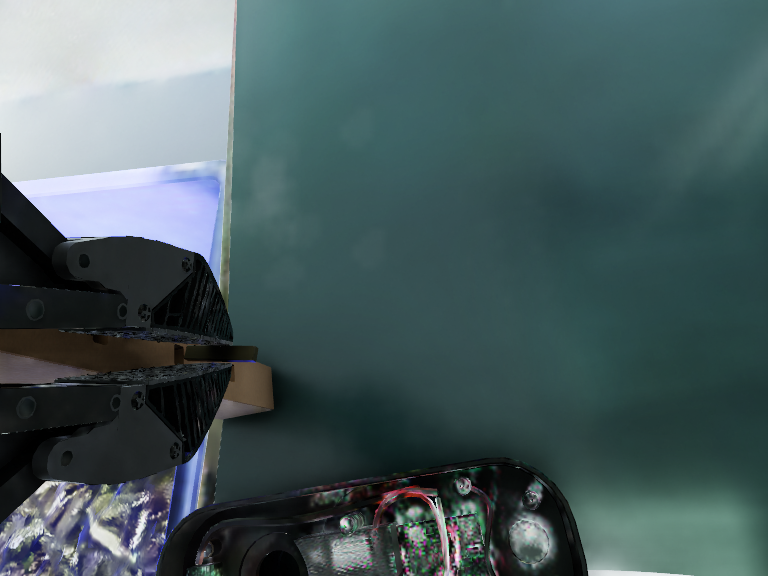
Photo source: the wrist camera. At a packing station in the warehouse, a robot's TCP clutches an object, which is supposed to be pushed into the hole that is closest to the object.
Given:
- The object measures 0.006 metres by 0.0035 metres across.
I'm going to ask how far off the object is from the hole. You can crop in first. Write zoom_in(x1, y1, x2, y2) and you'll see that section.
zoom_in(150, 280, 270, 400)
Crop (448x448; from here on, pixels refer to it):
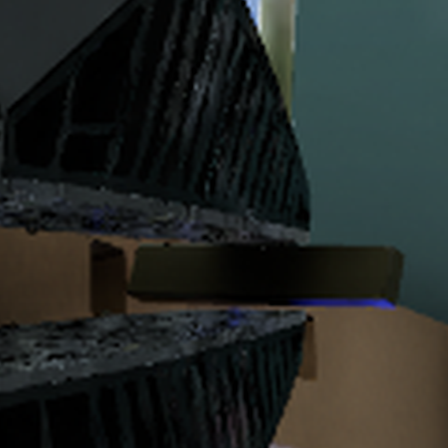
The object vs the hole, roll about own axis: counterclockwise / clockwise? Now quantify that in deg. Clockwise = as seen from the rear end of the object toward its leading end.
Can't tell exactly from this view: somewhere between 13° clockwise and 15° counterclockwise. A closer look or another angle would help.
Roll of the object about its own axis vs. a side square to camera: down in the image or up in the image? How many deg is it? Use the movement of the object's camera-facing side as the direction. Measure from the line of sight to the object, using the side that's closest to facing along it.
Can't tell exactly from this view: somewhere between 28° up and 1° down. I'd look again from closer, or from another side.
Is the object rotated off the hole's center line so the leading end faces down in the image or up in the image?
Up
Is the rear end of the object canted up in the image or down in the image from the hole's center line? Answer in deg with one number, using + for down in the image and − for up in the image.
+11
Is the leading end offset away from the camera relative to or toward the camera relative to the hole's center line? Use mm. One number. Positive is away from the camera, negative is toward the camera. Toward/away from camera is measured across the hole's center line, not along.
-3.1
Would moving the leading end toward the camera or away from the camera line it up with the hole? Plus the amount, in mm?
Away, 3.1 mm
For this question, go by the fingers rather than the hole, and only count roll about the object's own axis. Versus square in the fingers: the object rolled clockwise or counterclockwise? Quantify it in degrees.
Hard to tell from this view: probably between 38° clockwise and 9° clockwise. A closer look or another angle would help.
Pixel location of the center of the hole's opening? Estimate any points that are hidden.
[108, 283]
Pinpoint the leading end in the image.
[138, 273]
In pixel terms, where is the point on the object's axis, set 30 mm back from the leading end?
[395, 276]
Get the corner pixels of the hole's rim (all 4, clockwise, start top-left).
[90, 237], [125, 249], [126, 328], [90, 318]
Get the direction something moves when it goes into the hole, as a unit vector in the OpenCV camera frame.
[-0.97, 0.21, 0.14]
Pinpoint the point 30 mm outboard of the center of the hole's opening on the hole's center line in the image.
[359, 230]
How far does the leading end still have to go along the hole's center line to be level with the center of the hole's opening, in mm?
5.6 mm
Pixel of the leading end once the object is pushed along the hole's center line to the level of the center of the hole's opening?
[92, 282]
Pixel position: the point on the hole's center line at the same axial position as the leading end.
[154, 273]
